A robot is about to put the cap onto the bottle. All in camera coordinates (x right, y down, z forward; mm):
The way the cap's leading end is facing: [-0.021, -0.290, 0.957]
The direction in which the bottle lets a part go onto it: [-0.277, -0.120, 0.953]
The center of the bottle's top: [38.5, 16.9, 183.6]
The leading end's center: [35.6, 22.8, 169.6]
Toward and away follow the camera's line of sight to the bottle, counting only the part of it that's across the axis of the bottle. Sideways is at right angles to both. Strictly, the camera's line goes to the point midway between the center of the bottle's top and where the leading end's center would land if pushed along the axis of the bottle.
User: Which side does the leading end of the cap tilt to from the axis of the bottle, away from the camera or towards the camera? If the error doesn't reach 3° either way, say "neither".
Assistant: away
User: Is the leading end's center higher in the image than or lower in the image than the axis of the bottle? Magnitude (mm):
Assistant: lower, 7 mm
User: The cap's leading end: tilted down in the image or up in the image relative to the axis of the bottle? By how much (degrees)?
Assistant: up, 15.3°
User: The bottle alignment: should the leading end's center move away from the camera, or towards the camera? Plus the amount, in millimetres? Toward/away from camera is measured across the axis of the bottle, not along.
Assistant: away, 4 mm
